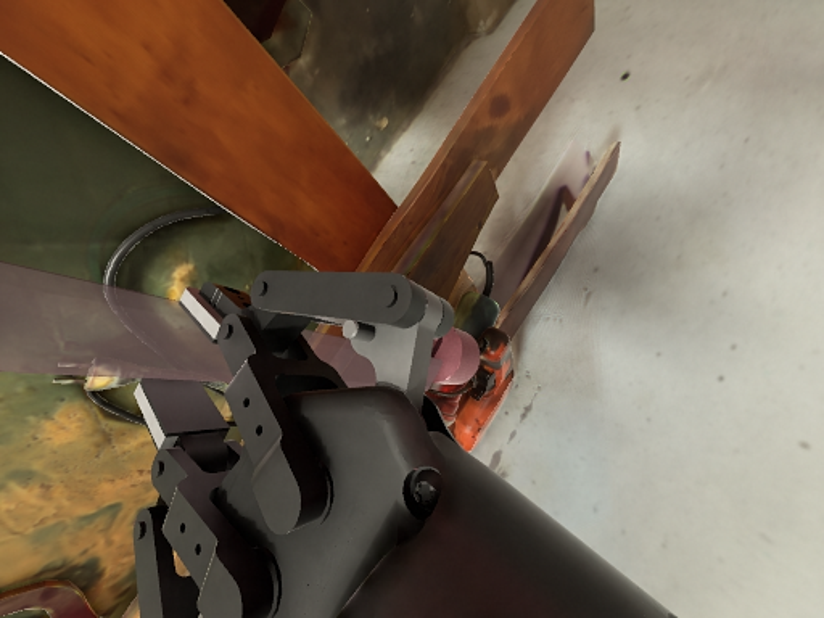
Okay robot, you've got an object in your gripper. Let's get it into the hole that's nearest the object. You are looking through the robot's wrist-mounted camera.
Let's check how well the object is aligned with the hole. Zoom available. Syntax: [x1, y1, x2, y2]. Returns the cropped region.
[290, 290, 460, 460]
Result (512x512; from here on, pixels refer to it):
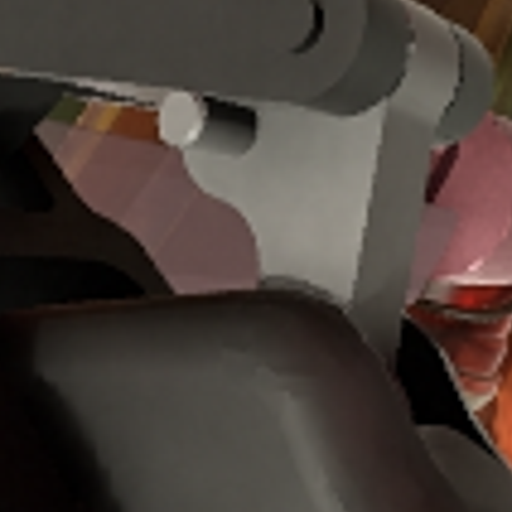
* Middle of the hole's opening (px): (433, 186)
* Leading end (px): (435, 259)
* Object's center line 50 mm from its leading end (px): (351, 248)
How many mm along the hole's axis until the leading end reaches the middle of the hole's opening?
Can't tell exactly from this far: about 0 to 27 mm. A closer look would settle it.
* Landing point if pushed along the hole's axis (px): (437, 260)
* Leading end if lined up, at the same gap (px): (432, 186)
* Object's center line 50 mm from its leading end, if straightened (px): (349, 249)
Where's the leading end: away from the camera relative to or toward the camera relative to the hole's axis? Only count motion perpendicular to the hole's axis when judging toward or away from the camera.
Toward
